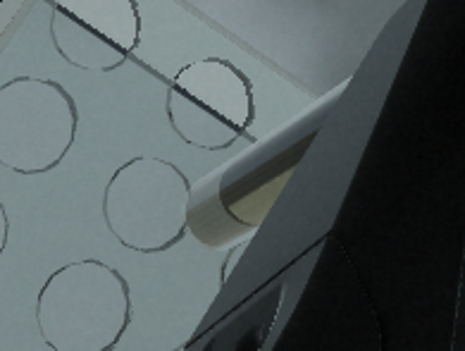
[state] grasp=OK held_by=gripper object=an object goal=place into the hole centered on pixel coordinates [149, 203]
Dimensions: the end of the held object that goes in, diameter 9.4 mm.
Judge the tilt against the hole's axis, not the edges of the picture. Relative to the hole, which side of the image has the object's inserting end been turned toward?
Left
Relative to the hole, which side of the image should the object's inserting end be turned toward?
Right
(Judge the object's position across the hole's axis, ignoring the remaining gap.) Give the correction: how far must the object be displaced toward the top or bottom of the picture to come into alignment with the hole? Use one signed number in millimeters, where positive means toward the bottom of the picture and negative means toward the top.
-1.4 mm
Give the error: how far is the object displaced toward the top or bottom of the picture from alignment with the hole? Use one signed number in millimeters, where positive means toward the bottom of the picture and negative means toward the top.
+1.4 mm
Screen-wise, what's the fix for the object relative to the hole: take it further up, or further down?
Take it further up on the screen.
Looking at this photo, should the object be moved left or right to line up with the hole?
It should be moved left.
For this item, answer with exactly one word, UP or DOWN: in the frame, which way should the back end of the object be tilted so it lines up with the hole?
DOWN
